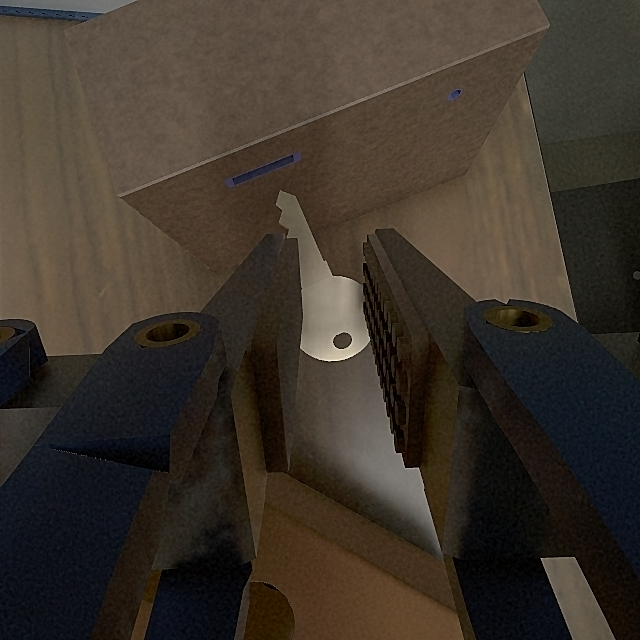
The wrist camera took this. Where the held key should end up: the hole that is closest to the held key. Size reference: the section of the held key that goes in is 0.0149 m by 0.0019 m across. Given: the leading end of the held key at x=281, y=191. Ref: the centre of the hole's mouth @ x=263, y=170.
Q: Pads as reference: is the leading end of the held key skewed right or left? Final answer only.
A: Left
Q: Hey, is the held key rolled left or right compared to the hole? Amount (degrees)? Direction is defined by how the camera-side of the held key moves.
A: 1° right
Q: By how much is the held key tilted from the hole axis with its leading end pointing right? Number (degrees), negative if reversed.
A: -1
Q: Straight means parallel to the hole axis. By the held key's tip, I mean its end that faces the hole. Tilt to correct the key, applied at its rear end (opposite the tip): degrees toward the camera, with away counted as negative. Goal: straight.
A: 6°
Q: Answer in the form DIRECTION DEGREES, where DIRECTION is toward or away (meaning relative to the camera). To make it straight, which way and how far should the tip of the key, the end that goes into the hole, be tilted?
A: away 6
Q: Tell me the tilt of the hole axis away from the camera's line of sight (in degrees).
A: 60
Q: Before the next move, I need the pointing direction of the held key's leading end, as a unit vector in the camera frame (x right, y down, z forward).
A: [-0.37, -0.93, 0.06]
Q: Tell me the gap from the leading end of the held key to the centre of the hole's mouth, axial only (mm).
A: 5.6
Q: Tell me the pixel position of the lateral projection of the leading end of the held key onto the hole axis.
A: x=270, y=189
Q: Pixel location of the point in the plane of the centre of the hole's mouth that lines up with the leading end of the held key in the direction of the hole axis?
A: x=273, y=172
